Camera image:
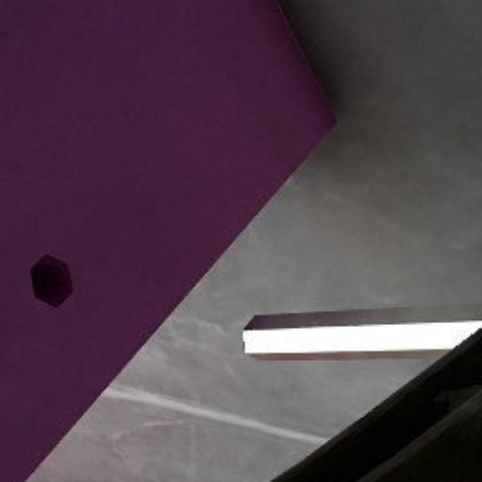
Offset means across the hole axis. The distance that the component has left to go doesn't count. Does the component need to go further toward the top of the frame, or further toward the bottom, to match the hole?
Further toward the top

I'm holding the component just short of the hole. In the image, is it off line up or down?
down

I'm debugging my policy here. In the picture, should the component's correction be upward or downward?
Upward

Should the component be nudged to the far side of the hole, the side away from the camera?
No
